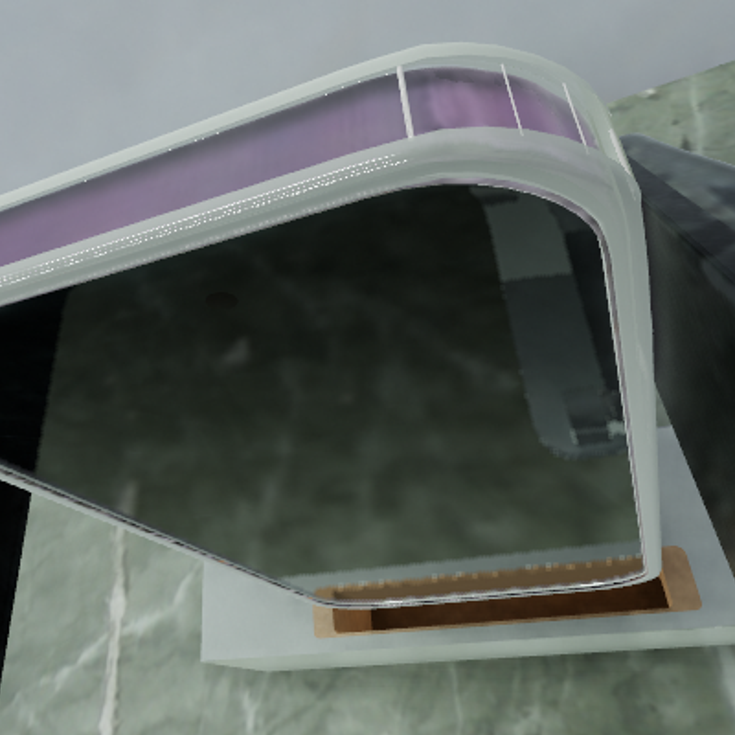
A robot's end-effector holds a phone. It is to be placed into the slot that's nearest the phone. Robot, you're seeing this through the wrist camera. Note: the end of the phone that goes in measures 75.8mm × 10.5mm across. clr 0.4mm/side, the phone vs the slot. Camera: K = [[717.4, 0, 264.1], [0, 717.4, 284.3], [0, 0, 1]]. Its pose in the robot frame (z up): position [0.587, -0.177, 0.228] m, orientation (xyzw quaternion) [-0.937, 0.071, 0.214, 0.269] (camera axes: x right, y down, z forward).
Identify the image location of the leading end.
(479, 576)
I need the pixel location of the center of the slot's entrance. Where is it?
(485, 595)
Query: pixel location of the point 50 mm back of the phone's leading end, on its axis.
(425, 527)
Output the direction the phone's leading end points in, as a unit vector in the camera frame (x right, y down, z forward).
[0.43, 0.49, 0.76]
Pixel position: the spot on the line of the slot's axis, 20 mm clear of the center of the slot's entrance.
(466, 581)
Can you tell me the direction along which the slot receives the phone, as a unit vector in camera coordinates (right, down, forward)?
[0.44, 0.47, 0.76]
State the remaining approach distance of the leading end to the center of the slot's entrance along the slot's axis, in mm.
Hard to tell when looking along the axis: roughly 0 to 8 mm. A side view would settle it.
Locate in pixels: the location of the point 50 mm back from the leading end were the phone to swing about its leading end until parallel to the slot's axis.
(422, 532)
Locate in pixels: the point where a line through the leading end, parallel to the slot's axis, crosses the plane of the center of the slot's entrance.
(481, 577)
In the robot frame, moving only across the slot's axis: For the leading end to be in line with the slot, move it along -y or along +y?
-y
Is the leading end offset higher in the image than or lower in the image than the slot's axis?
higher
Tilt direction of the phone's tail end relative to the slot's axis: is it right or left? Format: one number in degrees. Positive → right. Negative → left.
+0.7
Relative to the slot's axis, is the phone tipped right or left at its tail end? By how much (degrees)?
right, 0.7 degrees
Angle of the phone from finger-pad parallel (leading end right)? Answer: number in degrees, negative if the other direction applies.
-0.4
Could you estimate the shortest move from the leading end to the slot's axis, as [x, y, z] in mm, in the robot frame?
[0.2, -3.8, 0.0]
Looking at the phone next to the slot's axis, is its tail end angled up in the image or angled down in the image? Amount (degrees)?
up, 0.9 degrees
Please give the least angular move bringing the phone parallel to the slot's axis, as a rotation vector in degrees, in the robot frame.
[1, -1, 0]
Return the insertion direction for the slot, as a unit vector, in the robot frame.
[0.00, 0.00, -1.00]
